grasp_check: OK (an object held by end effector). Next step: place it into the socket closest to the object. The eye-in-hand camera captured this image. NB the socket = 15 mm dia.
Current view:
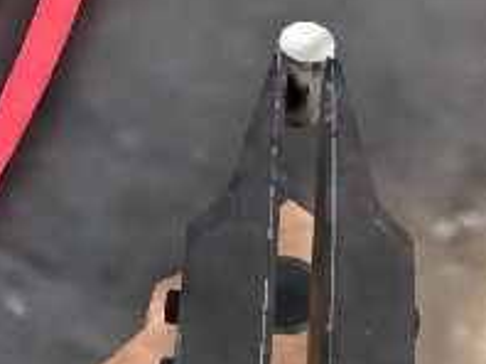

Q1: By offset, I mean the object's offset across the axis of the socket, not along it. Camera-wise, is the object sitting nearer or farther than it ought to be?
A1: farther
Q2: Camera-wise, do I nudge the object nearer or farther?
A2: nearer
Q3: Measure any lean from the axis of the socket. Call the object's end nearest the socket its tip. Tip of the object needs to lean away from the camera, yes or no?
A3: No
